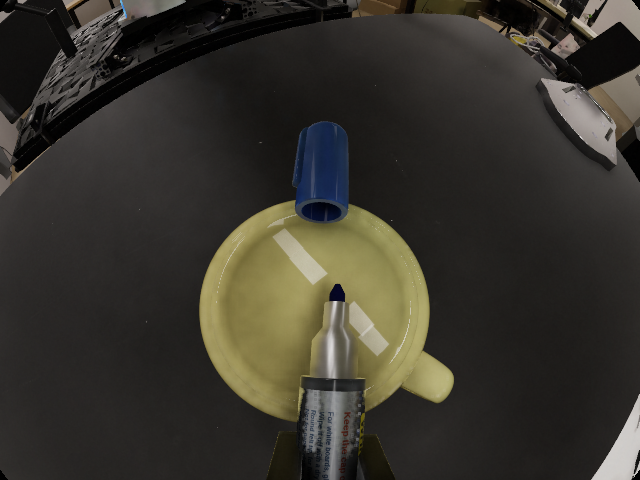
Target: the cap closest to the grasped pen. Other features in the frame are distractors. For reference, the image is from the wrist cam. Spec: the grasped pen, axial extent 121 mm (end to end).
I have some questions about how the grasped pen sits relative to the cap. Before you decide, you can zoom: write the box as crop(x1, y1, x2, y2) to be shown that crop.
crop(190, 170, 450, 430)
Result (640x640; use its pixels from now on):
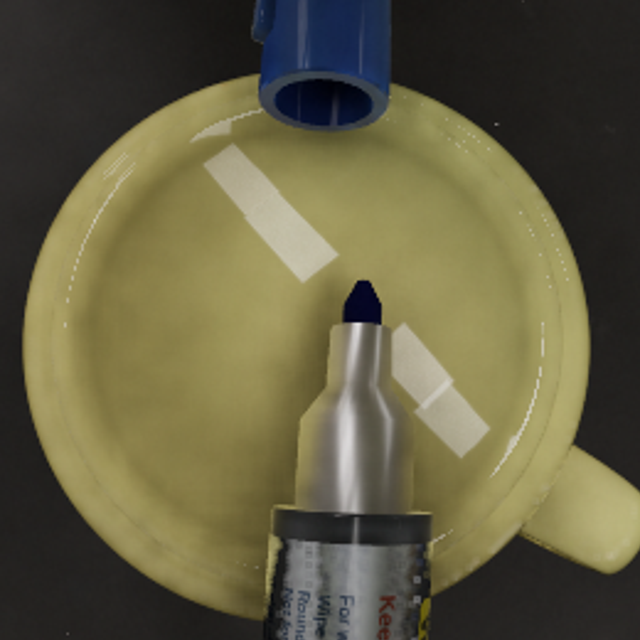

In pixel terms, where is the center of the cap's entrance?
[323, 104]

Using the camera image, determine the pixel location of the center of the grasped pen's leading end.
[363, 279]

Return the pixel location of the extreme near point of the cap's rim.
[322, 78]

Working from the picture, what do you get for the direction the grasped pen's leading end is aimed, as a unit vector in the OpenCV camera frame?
[0.06, -0.89, 0.45]

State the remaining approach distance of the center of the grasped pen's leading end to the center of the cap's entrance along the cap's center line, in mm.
23 mm

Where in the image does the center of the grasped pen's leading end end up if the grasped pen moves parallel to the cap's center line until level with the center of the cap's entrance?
[369, 106]

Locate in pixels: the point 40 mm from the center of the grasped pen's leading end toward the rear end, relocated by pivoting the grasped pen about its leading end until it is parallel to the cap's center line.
[347, 612]

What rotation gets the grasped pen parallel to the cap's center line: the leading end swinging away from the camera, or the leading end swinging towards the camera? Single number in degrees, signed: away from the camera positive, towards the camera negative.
-5

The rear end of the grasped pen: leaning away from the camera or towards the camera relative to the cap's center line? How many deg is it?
towards, 5°

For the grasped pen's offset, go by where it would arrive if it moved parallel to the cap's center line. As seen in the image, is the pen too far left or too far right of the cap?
Too far right

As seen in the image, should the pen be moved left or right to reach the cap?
Left

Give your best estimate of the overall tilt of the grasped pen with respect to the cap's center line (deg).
5°

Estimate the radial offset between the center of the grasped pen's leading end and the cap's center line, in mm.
6 mm
